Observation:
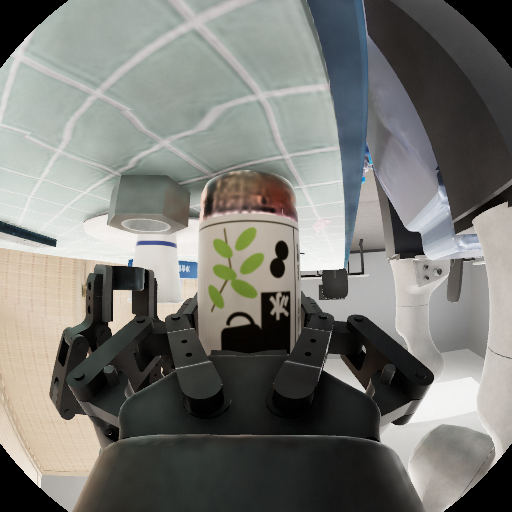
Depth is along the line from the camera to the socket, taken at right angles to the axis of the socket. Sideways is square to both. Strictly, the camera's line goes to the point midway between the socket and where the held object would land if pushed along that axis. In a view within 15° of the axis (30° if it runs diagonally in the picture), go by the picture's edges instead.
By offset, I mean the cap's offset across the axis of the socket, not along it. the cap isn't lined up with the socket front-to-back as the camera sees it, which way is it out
back, away from the camera
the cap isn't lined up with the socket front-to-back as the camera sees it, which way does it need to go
forward, toward the camera
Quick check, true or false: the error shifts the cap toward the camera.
False
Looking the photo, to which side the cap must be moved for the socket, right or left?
Right
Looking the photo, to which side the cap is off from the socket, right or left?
Left
